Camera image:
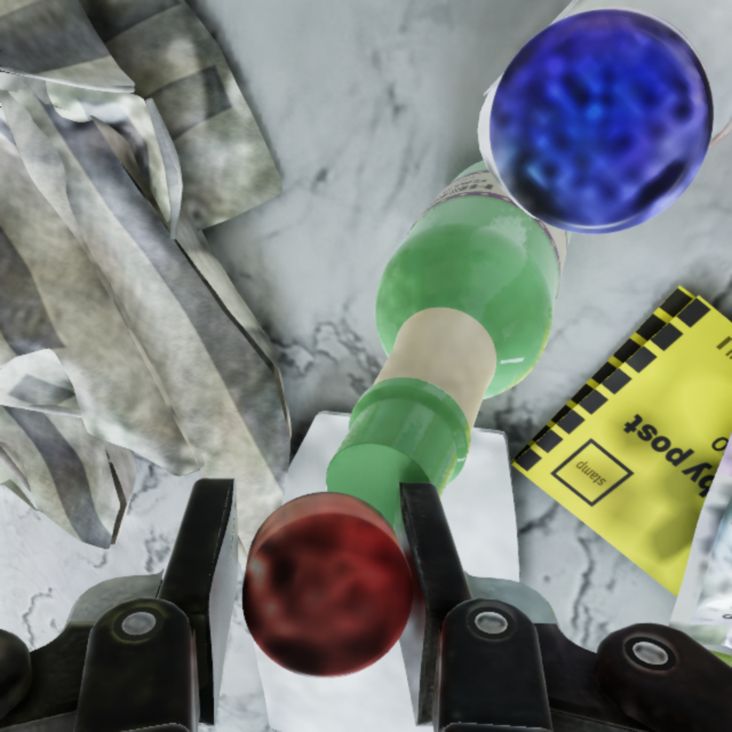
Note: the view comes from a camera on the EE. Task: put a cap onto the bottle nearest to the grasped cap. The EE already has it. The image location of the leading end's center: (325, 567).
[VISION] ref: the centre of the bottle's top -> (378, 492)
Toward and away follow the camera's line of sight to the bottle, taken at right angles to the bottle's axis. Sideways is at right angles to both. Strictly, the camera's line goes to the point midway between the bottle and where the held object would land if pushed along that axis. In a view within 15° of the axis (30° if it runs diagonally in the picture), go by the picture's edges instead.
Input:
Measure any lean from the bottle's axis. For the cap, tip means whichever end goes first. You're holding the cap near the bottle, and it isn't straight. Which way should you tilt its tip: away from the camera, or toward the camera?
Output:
toward
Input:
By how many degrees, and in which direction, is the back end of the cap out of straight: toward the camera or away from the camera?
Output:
29.8°, toward the camera
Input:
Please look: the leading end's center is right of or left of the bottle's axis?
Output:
Left
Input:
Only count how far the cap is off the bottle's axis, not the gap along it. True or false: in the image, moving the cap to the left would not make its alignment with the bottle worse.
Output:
False
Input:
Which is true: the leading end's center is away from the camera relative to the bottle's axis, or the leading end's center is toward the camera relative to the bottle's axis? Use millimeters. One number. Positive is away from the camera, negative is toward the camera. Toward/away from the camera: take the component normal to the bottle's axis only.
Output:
-3
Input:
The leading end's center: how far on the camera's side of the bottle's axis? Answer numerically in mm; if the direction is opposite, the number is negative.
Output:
3
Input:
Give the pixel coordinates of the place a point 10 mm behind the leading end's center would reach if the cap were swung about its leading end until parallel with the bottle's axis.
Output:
(299, 611)
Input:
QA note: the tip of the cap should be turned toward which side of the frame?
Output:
Right
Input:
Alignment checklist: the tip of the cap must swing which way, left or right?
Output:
right
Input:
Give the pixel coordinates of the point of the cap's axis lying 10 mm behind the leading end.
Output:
(329, 592)
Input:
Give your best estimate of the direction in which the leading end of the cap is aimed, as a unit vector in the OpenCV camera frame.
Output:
[-0.11, -0.12, 0.99]
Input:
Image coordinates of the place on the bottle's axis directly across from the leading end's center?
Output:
(328, 583)
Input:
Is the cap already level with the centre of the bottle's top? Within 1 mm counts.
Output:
No
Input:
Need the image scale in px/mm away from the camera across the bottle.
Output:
4.2
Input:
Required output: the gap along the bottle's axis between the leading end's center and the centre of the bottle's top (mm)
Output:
25 mm
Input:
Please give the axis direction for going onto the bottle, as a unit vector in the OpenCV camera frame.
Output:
[0.33, -0.43, 0.84]
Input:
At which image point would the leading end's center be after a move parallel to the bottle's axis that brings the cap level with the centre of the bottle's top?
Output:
(376, 478)
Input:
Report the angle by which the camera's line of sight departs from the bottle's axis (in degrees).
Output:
40.0°
